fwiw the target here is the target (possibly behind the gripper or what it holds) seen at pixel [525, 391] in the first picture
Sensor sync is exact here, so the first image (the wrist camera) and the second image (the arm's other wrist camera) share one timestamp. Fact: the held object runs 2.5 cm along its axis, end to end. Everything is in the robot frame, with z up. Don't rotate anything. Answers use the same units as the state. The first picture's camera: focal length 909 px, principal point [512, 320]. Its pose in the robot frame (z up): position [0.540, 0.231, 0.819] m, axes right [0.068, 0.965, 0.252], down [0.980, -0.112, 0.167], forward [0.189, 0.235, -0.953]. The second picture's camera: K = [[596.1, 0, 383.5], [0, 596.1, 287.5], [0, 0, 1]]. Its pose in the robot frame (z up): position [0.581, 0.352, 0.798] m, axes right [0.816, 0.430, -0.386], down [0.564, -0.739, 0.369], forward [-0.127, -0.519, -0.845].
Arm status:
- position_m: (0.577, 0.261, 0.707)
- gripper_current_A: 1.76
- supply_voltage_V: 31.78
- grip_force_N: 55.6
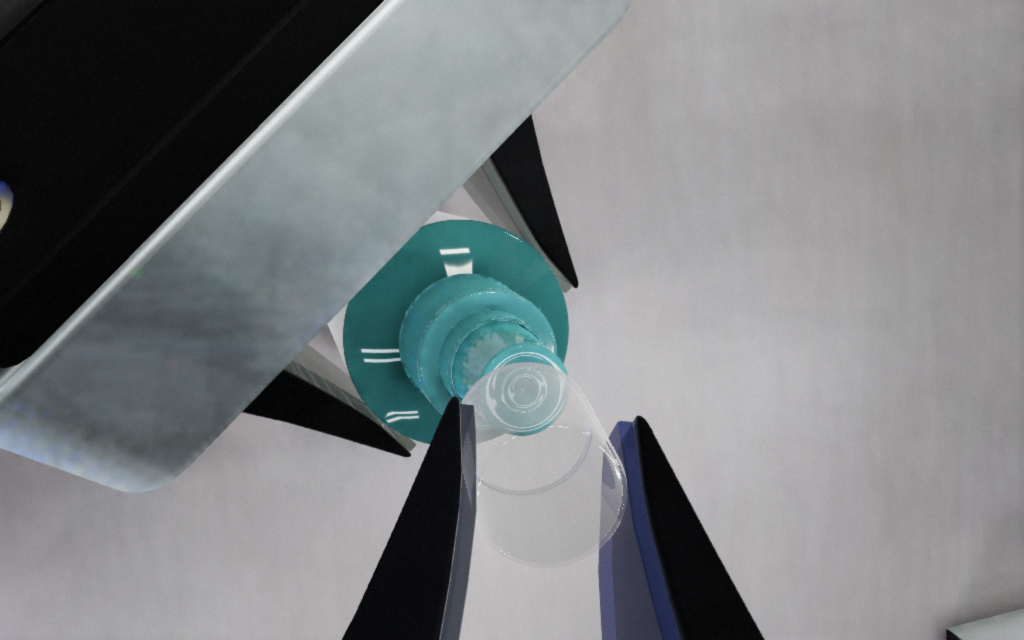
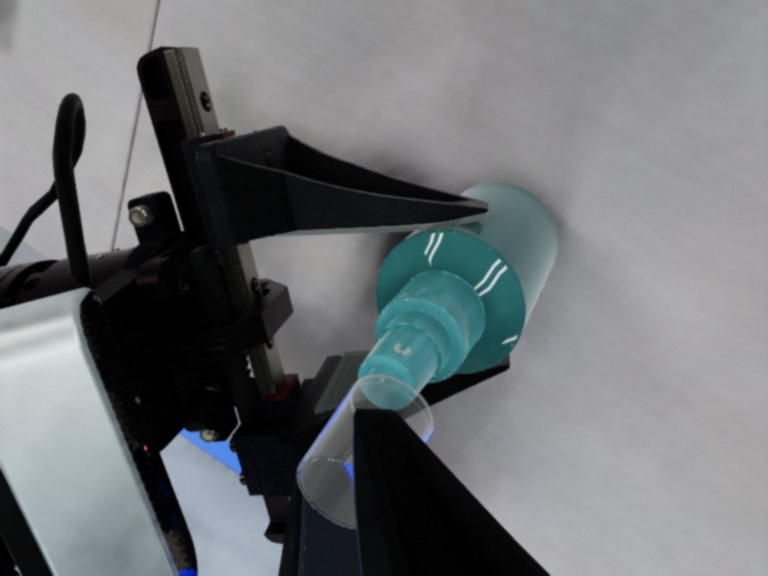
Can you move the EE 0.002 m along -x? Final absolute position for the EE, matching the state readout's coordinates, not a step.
(0.575, 0.261, 0.707)
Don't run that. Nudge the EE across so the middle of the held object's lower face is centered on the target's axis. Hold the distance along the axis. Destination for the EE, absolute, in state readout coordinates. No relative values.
(0.572, 0.263, 0.707)
